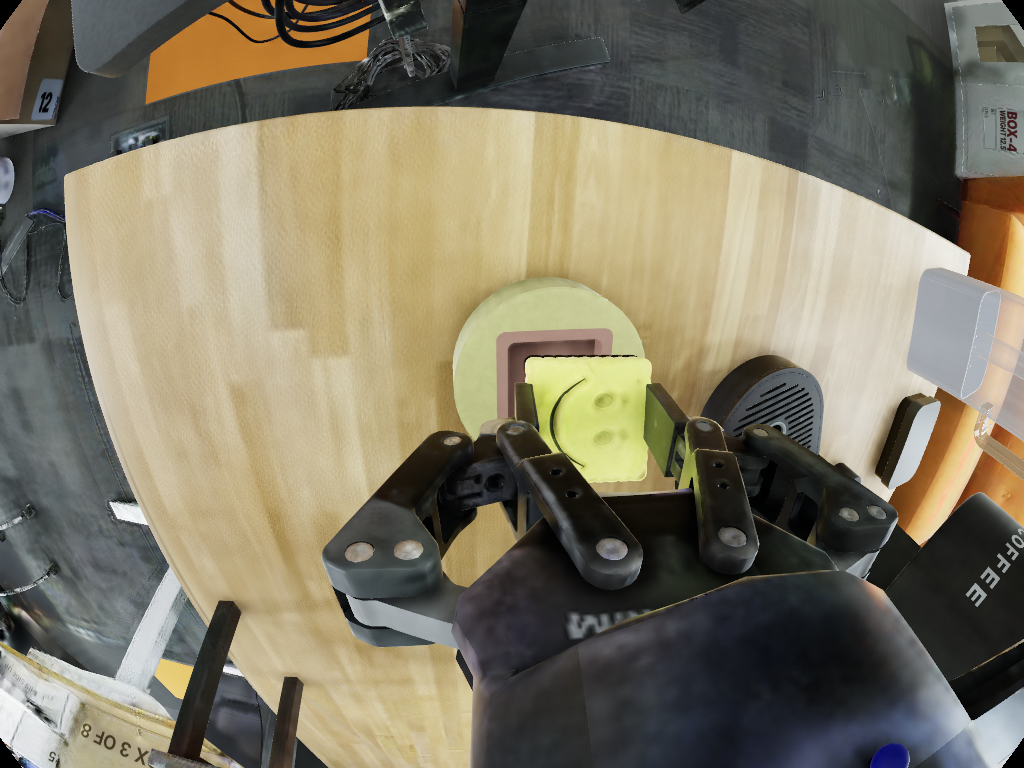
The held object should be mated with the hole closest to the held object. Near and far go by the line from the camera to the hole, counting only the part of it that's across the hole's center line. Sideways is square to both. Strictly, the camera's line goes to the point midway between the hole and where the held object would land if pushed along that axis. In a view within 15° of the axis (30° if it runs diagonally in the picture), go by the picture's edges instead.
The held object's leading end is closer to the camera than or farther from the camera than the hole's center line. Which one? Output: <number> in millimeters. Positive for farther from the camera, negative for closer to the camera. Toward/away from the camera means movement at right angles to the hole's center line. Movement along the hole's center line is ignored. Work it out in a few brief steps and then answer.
Leading end at (581, 413), hole at (554, 385)
Gap along the axis ≈ 59.0 mm
Pushed straight in, it lands at (551, 364)
Its miss has a component of 20.1 px closer to the camera
Scale that way ≈ 1.57 px/mm
Offset = 20.1 / 1.57 = 12.8 mm
=> -12.8
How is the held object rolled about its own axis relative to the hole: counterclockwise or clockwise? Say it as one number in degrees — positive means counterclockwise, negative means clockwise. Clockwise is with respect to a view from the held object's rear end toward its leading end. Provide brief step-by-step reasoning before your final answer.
Across its leading end, its midline runs from (523, 414) to (637, 412)
Matched to the hole, that would run from (523, 415) to (637, 411)
So it's rolled about 1° clockwise
=> -1
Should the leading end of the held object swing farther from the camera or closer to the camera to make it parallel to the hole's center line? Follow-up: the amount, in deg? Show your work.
If it were straight, the held object would be seen about 33° from end-on
It's seen about 14° from end-on
Its rear end leans 33 - 14 = 19° closer to the camera, so its leading end points farther from the camera
=> 19° closer
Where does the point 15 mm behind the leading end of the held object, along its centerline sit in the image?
(587, 420)
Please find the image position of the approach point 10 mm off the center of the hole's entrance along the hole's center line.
(558, 393)
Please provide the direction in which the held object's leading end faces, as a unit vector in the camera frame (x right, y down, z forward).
[0.00, -0.12, 0.99]
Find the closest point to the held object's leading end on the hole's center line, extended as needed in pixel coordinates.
(584, 438)
